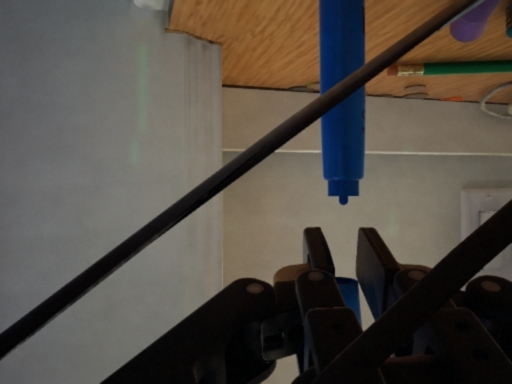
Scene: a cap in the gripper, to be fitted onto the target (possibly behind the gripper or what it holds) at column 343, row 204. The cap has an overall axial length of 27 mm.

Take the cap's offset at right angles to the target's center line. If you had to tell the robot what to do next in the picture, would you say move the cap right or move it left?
I'd say move it right.
